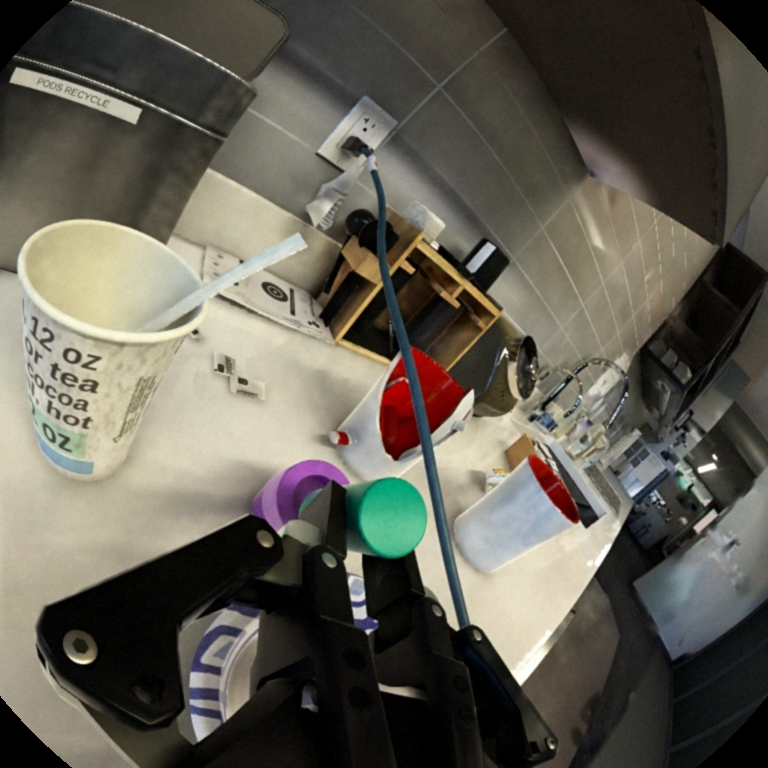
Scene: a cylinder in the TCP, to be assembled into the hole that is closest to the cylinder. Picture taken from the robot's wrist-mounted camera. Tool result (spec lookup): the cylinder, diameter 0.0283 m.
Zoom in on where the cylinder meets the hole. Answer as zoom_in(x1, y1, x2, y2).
zoom_in(230, 430, 440, 640)
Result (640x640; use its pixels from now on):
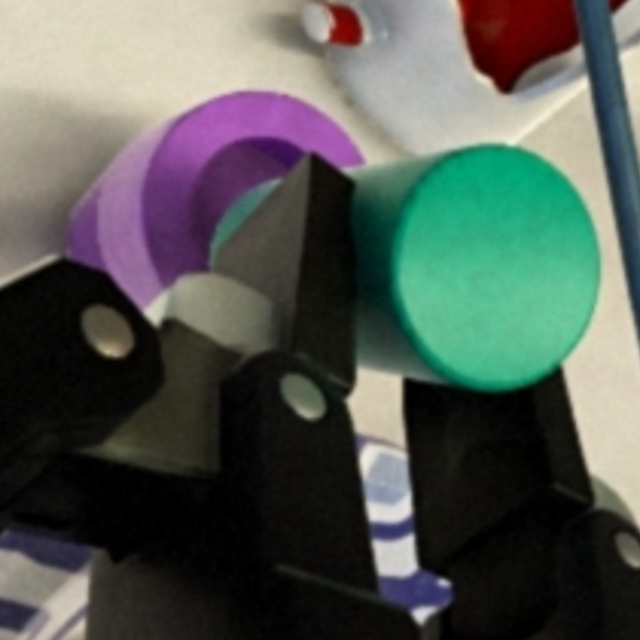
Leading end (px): (291, 265)
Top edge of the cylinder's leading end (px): (283, 179)
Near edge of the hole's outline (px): (188, 221)
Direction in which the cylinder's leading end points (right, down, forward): [-0.53, 0.33, 0.78]
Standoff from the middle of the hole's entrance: 21.4 mm
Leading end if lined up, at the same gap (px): (313, 209)
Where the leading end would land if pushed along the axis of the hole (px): (246, 266)
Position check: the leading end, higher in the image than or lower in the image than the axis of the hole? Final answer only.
Lower
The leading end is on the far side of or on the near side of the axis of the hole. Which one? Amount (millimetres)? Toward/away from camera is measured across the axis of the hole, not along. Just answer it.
Near side, 4.8 mm
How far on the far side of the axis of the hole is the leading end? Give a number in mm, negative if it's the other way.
-4.8
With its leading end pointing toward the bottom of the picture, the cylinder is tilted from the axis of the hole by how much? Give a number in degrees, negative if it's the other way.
-1
